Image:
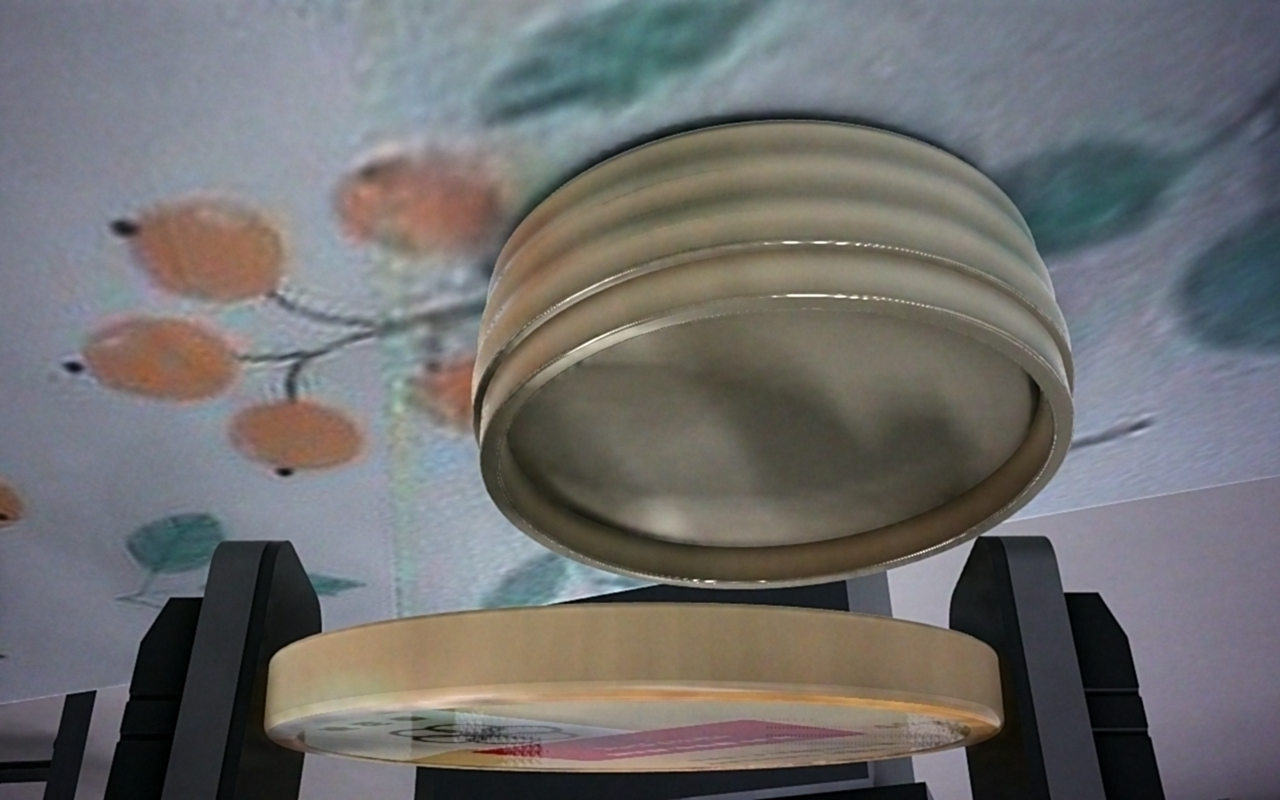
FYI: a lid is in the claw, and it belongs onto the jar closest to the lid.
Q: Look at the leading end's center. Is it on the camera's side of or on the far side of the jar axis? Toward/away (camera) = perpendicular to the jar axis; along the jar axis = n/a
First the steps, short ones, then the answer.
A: Leading end at (634, 672), jar at (772, 470)
Gap along the axis ≈ 28.1 mm
Pushed straight on, it lands at (629, 443)
Its miss has a component of 34.9 px towards the camera
Scale that way ≈ 4.1 px/mm
Offset = 34.9 / 4.1 = 8.5 mm
Answer: camera's side
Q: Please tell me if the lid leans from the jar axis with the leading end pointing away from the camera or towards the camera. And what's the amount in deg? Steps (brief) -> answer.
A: If it were straight, the lid would be seen about 70° from end-on
It's seen about 82° from end-on
Its back end leans 82 - 70 = 12° away from the camera, so its leading end points towards the camera
Answer: 12 degrees towards
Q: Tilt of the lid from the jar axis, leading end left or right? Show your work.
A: Leading end at (634, 672)
10 mm back along its center line: (635, 770)
If it were straight, that would be at (636, 766)
The difference has a component of 2.6 px left
At about 9.73 px/mm, that's 2.6 / 9.73 = 0.3 mm
Its back end leans asin(0.3 / 10) = 2° that way, so its leading end points right
Answer: right
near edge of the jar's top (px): (779, 295)
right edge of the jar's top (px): (1070, 455)
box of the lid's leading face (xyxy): [269, 601, 997, 714]
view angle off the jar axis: 61 degrees
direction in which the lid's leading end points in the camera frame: [-0.01, -0.94, 0.35]
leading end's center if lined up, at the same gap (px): (792, 692)
